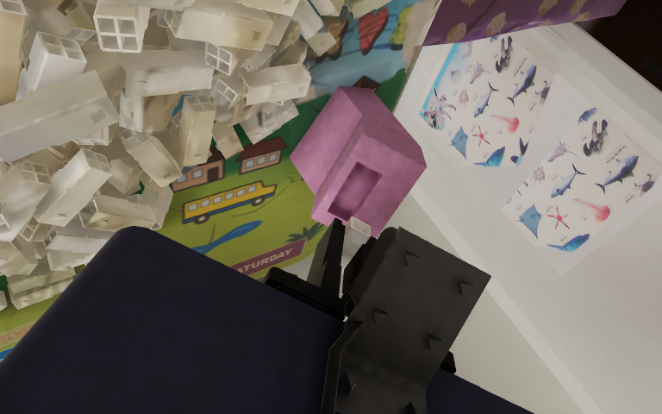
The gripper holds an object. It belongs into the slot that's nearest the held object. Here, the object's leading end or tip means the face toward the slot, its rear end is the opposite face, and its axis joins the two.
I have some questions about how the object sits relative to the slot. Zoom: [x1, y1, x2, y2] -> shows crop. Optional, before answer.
[270, 150, 450, 330]
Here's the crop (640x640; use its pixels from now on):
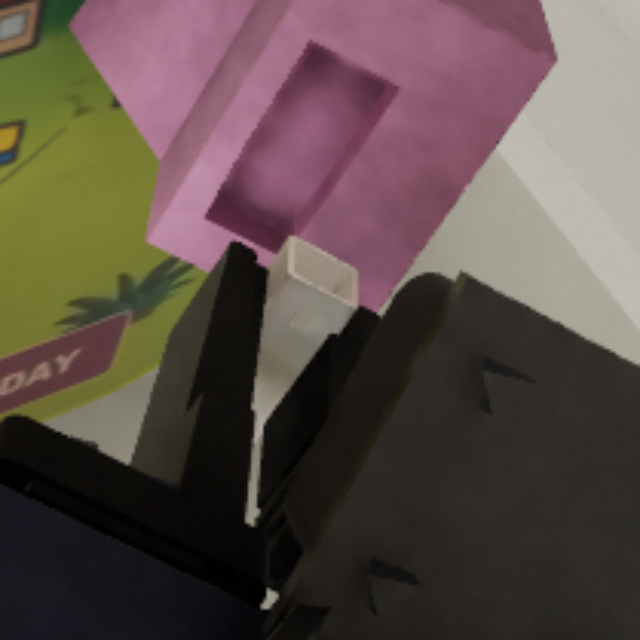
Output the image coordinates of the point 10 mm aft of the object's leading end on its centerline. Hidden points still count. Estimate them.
x=267, y=372
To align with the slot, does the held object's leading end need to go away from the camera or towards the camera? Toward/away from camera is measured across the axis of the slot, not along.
towards
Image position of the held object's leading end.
x=270, y=327
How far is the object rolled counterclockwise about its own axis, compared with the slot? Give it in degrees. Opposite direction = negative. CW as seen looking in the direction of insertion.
-1
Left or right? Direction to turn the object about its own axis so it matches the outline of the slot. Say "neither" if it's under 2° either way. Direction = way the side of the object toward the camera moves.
neither
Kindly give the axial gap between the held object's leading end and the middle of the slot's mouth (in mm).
20.7 mm
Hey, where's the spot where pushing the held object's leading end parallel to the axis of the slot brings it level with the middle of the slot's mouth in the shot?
x=274, y=244
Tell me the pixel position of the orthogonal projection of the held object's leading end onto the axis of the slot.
x=295, y=231
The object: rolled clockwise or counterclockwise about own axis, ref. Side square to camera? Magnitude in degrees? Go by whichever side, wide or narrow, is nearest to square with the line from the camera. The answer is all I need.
clockwise, 27°
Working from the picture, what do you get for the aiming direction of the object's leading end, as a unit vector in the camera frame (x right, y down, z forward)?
[0.07, -0.47, 0.88]
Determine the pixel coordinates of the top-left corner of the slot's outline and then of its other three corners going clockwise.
x=310, y=40, x=400, y=88, x=286, y=259, x=199, y=216
